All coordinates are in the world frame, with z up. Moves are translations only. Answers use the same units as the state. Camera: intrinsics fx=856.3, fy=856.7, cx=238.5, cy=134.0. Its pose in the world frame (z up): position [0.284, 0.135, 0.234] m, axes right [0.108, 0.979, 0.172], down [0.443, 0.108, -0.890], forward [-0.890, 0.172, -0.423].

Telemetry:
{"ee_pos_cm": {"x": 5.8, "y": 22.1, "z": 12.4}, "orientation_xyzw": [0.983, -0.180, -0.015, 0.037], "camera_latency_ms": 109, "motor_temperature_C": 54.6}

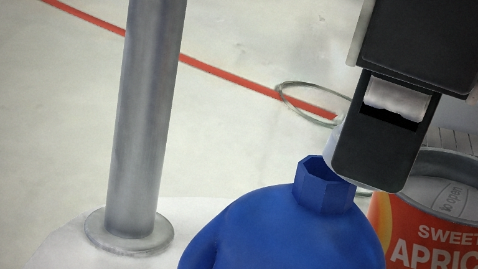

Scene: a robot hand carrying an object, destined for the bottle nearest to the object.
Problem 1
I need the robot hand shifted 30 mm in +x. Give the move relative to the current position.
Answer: {"x": 3.0, "y": 0.0, "z": 0.0}
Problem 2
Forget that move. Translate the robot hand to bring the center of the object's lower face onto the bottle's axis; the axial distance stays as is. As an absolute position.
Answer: {"x": 5.3, "y": 21.3, "z": 12.4}
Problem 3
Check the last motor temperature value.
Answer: 54.6 C
